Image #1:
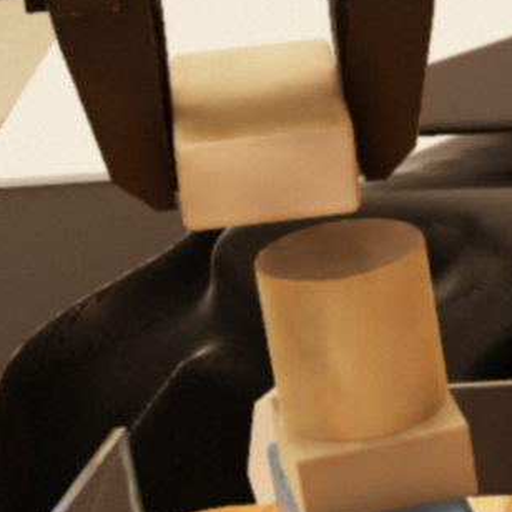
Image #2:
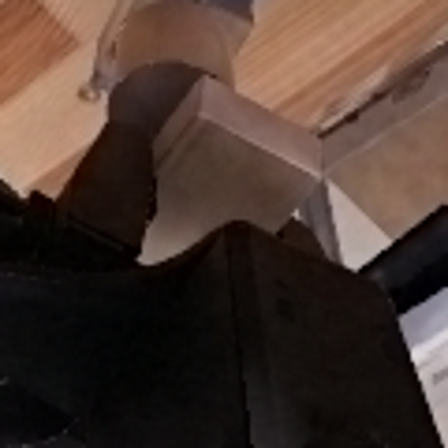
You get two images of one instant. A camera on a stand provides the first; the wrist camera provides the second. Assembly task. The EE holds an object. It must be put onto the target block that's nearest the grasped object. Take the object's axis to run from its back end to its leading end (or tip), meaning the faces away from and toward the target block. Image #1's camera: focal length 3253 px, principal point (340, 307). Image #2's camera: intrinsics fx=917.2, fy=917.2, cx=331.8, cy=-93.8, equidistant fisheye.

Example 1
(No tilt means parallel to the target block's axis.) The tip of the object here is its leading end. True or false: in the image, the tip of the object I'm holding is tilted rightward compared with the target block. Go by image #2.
True

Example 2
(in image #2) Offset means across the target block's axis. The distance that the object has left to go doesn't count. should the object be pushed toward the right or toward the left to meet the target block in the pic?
toward the left

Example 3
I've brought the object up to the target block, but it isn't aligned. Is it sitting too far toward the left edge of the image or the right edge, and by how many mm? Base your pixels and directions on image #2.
The right edge, 4 mm

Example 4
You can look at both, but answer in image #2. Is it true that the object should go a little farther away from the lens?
No
